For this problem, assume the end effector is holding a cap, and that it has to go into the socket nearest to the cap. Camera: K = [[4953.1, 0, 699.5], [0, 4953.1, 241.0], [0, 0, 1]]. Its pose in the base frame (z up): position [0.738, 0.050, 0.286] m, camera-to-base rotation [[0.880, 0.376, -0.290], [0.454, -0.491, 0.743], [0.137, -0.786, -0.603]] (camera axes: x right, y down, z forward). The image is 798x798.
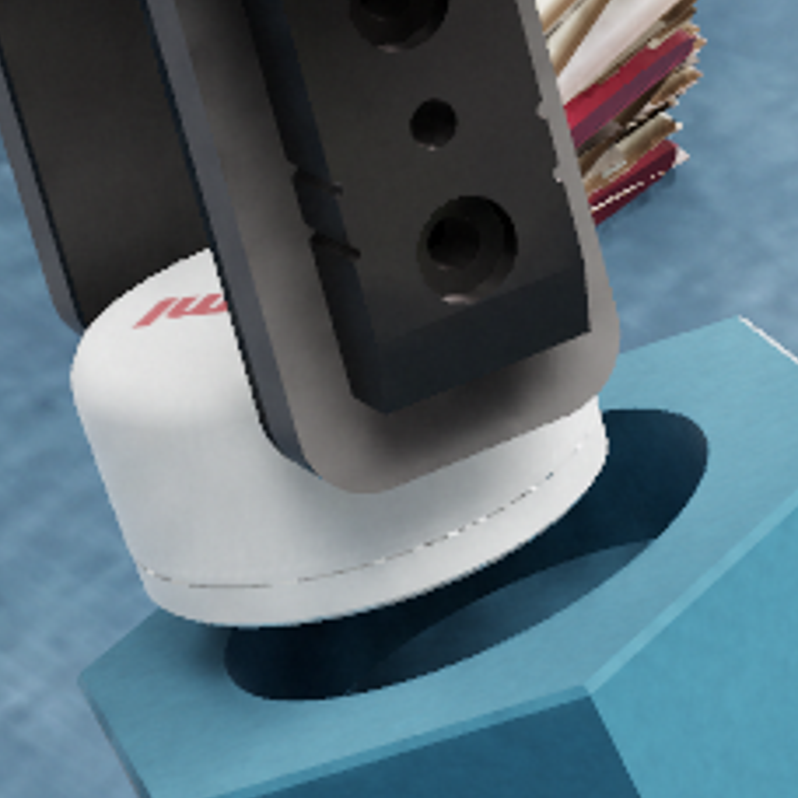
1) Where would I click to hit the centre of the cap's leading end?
(376, 517)
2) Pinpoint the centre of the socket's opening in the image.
(464, 550)
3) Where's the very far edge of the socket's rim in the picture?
(422, 470)
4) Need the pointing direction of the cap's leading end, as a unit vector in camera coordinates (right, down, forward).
[0.28, 0.91, 0.32]
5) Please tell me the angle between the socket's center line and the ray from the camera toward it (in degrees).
69
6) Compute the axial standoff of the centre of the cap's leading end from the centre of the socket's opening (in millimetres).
3.0
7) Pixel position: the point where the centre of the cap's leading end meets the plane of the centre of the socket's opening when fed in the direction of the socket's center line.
(395, 555)
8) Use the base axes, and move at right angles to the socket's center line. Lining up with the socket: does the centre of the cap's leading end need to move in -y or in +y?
-y
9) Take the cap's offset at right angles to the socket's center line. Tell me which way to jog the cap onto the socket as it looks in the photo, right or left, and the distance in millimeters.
Right, 4.2 millimeters
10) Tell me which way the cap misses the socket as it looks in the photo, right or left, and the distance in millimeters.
Left, 4.2 millimeters
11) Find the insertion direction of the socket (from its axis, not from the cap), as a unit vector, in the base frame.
[0.59, 0.00, -0.81]
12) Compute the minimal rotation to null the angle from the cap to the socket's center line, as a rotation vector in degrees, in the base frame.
[4, -6, 3]
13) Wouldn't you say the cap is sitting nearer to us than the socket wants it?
No
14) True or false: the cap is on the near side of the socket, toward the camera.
False
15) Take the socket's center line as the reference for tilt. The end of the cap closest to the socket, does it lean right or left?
It leans left.
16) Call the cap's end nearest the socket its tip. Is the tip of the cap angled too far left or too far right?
Too far left
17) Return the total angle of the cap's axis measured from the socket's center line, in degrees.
8
